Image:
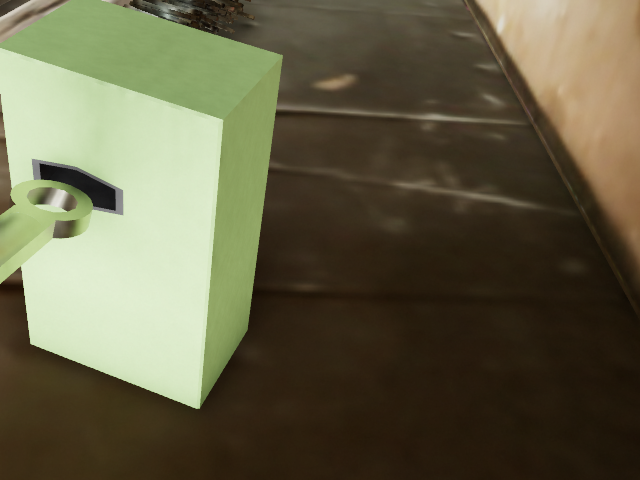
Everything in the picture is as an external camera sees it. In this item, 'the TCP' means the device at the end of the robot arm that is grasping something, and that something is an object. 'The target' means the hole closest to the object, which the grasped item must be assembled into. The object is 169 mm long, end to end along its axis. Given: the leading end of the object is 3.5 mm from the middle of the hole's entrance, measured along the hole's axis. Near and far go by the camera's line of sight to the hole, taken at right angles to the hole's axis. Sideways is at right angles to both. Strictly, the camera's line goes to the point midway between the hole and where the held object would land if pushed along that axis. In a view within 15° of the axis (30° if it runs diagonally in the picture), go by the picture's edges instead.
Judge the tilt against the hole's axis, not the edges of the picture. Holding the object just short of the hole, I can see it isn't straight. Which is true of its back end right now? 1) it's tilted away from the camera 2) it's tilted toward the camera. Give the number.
2
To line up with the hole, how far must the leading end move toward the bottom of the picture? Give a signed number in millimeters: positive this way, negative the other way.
+0.2
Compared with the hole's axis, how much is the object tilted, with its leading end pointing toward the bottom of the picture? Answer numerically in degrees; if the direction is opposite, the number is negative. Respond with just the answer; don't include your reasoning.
+3
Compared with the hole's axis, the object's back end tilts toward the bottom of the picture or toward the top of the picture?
up
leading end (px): [69, 194]
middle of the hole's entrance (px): [77, 187]
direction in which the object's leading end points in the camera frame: [0.18, -0.41, 0.89]
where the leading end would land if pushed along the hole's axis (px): [77, 185]
